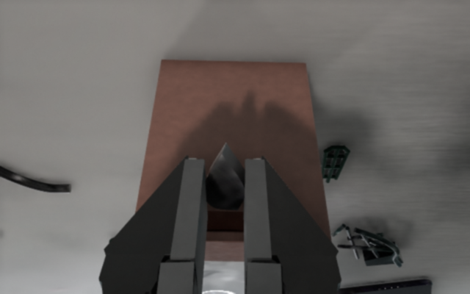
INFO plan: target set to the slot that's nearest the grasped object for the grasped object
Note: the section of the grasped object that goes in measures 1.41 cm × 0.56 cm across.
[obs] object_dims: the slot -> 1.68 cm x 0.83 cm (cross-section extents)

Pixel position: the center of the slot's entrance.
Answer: x=223, y=221

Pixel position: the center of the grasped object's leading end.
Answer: x=225, y=204

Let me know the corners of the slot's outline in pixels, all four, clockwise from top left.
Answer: x=201, y=210, x=246, y=211, x=246, y=232, x=200, y=231

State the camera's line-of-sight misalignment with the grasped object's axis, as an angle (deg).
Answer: 42°

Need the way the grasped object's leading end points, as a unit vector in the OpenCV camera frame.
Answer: [-0.03, 0.76, 0.65]

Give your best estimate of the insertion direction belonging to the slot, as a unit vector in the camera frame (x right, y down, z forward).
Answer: [-0.02, 0.60, 0.80]

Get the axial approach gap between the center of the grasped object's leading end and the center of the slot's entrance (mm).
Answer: 12 mm

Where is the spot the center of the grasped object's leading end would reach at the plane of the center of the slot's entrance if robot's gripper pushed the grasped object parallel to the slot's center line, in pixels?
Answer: x=224, y=220

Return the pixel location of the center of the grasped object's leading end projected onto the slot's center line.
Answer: x=223, y=205

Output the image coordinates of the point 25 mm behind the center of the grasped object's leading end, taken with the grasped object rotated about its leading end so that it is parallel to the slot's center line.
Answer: x=225, y=162

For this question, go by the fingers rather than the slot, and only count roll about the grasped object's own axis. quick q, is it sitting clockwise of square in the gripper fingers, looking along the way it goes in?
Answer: yes

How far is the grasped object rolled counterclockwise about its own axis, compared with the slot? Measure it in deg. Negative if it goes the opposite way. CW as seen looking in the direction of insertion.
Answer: -12

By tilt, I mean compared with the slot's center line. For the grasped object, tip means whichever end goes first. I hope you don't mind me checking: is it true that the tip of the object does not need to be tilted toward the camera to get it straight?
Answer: Yes

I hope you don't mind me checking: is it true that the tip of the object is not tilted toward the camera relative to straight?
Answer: No

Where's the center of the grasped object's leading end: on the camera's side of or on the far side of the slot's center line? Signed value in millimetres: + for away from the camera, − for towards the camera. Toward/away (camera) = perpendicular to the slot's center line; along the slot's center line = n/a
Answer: 0

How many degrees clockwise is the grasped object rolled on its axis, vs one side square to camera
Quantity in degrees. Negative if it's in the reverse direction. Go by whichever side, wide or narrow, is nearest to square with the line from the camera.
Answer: 12

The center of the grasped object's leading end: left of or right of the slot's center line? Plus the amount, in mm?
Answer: 0 mm

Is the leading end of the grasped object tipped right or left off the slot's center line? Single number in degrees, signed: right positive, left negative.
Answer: 0

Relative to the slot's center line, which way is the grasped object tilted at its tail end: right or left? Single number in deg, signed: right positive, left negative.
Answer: 0
